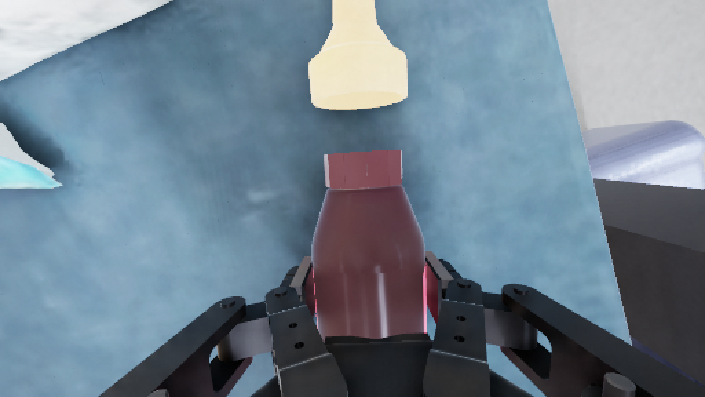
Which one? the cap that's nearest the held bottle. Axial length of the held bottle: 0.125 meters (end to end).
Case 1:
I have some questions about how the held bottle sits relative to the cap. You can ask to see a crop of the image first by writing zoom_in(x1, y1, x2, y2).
zoom_in(200, 27, 570, 397)
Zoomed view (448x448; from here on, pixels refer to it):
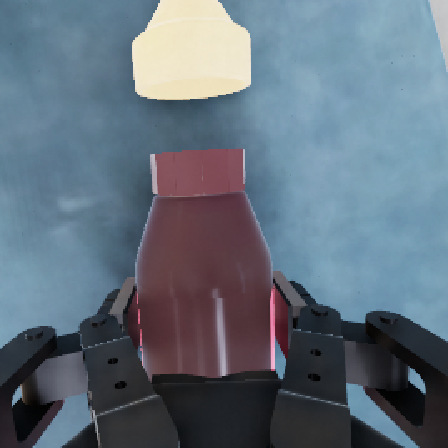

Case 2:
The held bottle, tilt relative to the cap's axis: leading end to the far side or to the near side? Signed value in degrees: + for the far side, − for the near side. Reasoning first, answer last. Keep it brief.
If it were straight, the held bottle would be seen about 90° from end-on
It's seen about 88° from end-on
Its tail end leans 90 - 88 = 2° to the near side, so its leading end points to the far side
Answer: 2

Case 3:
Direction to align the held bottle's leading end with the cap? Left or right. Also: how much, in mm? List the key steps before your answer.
Leading end at (197, 151), cap at (193, 89)
Gap along the axis ≈ 22.9 mm
Pushed straight in, it lands at (193, 90)
Its miss has a component of 0.2 px right
Scale that way ≈ 2.64 px/mm
Offset = 0.2 / 2.64 = 0.1 mm
Answer: 0.1 mm left

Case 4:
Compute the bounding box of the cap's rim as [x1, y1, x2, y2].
[142, 77, 245, 98]

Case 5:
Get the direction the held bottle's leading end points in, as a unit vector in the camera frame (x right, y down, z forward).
[-0.06, -0.99, -0.14]

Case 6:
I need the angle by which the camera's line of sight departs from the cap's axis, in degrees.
80

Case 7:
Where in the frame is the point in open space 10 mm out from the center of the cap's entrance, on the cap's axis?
(195, 117)
